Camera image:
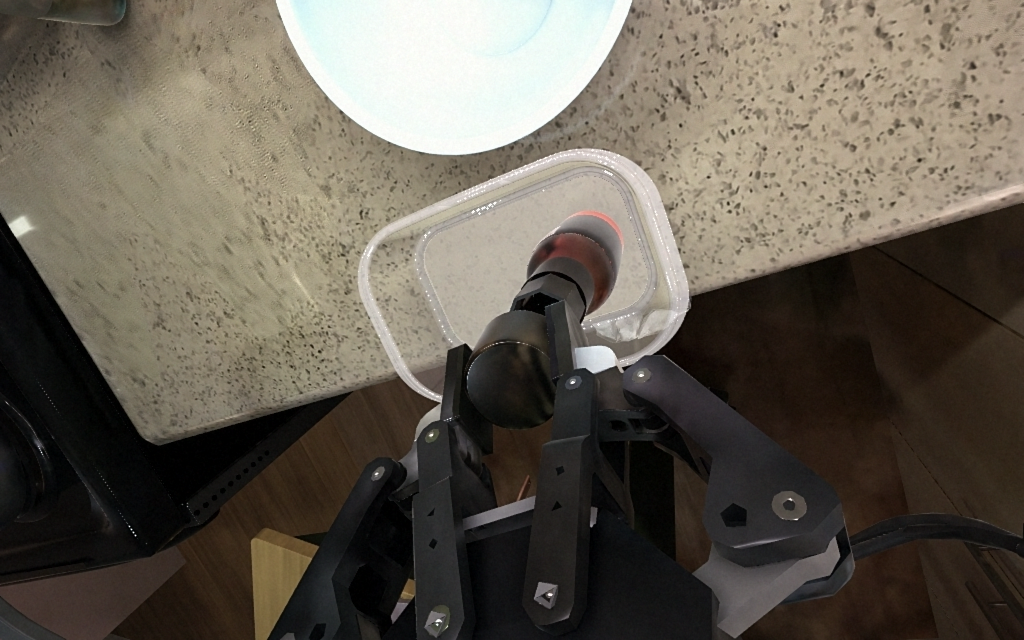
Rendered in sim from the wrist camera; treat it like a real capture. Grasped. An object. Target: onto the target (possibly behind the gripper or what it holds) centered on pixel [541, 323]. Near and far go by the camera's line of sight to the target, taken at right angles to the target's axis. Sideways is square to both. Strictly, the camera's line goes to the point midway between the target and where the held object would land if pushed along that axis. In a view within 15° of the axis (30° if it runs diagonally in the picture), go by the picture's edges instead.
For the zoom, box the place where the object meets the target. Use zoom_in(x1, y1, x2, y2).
zoom_in(430, 250, 630, 450)
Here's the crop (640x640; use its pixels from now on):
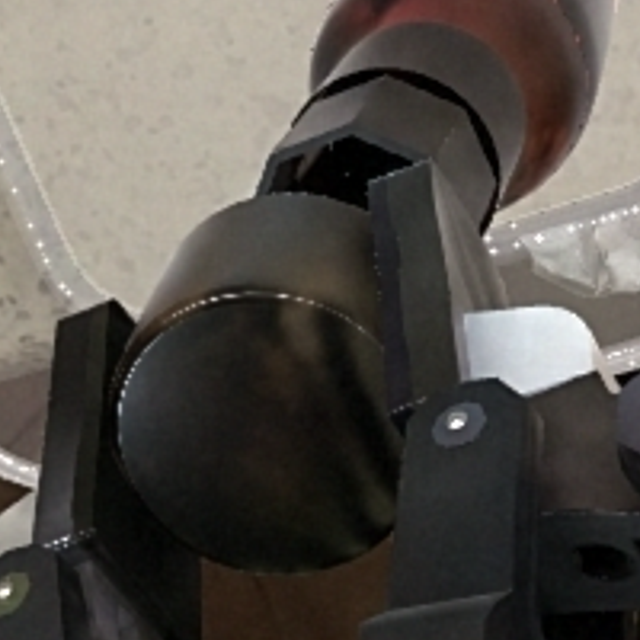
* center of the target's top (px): [355, 236]
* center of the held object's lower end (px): [298, 330]
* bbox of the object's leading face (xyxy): [154, 191, 446, 460]
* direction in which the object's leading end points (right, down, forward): [0.14, -0.38, 0.91]
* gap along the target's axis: 17.8 mm
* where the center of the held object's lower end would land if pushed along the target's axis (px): [333, 273]
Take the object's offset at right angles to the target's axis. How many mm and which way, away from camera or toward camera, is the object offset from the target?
5.9 mm away from the camera.
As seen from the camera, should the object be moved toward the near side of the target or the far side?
near
